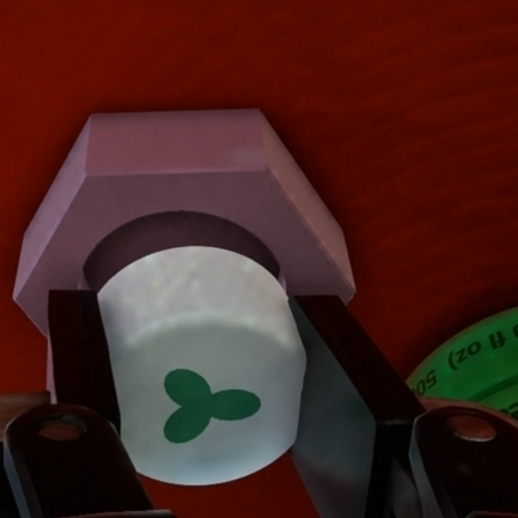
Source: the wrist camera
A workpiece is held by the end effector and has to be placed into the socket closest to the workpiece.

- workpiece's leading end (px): (187,330)
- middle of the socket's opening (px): (180,297)
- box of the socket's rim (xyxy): [77, 210, 286, 377]
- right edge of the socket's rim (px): (286,297)
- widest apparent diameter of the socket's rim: 209 px
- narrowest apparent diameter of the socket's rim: 166 px
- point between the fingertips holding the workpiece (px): (192,359)
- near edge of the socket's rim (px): (179,210)
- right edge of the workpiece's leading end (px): (292,322)
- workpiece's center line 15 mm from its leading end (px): (202,399)
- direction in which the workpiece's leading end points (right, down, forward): [-0.01, -0.47, 0.88]
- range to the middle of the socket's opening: 19.0 cm
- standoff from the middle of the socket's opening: 12.0 mm
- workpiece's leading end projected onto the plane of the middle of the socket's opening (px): (186,281)
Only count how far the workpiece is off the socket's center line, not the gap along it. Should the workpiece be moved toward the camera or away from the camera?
away from the camera
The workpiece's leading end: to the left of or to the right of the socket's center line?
right
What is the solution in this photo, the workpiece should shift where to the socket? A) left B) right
A
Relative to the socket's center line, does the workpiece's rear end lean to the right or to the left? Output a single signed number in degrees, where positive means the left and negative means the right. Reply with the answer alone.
-7
